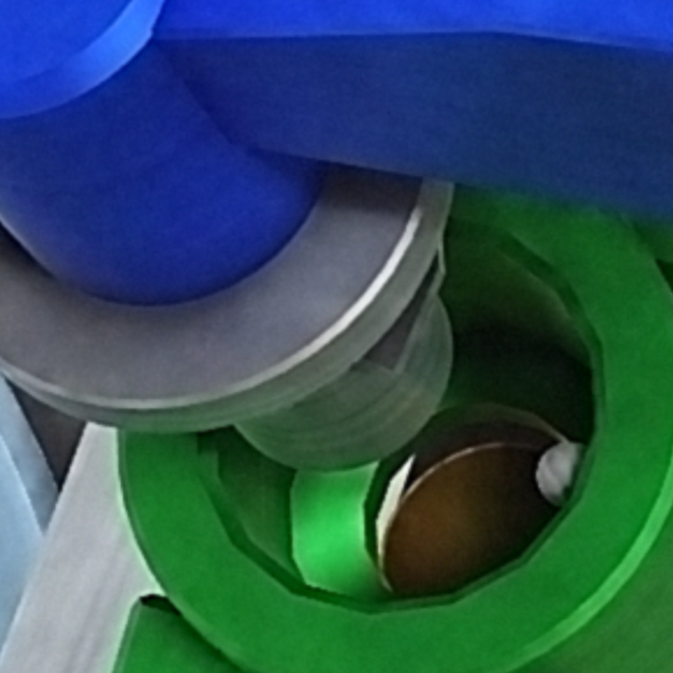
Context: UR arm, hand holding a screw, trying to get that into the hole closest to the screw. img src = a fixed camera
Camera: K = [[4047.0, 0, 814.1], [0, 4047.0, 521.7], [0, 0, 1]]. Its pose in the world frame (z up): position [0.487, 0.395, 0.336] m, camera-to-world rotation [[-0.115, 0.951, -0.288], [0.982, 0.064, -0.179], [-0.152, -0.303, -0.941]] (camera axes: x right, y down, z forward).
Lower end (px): (343, 367)
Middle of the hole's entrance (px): (400, 411)
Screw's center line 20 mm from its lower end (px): (232, 227)
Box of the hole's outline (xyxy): [209, 224, 595, 601]
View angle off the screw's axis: 24°
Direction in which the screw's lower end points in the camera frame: [0.14, 0.28, 0.95]
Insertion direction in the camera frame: [0.15, 0.30, 0.94]
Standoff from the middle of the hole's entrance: 2.5 mm
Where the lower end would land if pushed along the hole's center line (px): (355, 383)
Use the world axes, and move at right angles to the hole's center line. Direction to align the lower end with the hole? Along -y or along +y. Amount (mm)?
+y, 2.6 mm
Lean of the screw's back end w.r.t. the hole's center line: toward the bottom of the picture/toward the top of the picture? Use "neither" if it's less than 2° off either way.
neither
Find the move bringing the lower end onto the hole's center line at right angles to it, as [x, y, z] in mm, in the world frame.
[1.3, 2.6, 0.0]
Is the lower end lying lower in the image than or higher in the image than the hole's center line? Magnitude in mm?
Higher, 1.6 mm
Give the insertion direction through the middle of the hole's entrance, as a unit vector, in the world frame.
[0.00, 0.00, -1.00]
